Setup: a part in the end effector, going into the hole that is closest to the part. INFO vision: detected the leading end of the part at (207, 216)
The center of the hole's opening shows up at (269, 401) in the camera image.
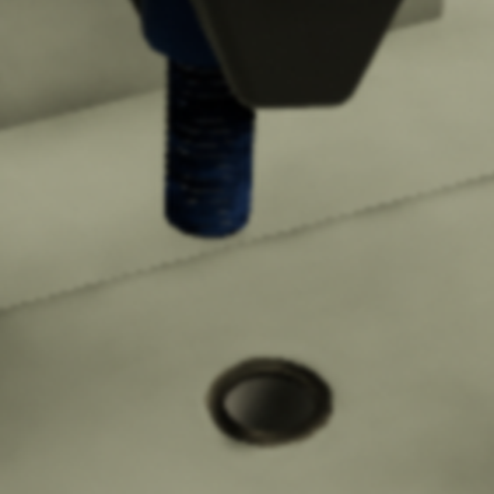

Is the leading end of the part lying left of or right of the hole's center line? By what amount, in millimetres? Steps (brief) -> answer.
Lower end at (207, 216), hole at (269, 401)
Gap along the axis ≈ 23.2 mm
Pushed straight in, it lands at (209, 400)
Its miss has a component of 60.5 px left
Scale that way ≈ 10.08 px/mm
Offset = 60.5 / 10.08 = 6.0 mm
Answer: left, 6.0 mm
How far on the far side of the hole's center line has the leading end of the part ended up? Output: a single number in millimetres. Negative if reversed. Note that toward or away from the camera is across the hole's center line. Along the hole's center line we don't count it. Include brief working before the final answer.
Lower end at (207, 216), hole at (269, 401)
Gap along the axis ≈ 23.2 mm
Pushed straight in, it lands at (209, 400)
Its miss has a component of 0.5 px away from the camera
Scale that way ≈ 6.8 px/mm
Offset = 0.5 / 6.8 = 0.1 mm
Answer: 0.1
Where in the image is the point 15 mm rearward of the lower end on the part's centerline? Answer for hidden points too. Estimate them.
(211, 79)
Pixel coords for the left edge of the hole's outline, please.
(224, 400)
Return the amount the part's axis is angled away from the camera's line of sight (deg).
54°
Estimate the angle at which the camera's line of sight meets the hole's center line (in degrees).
47°
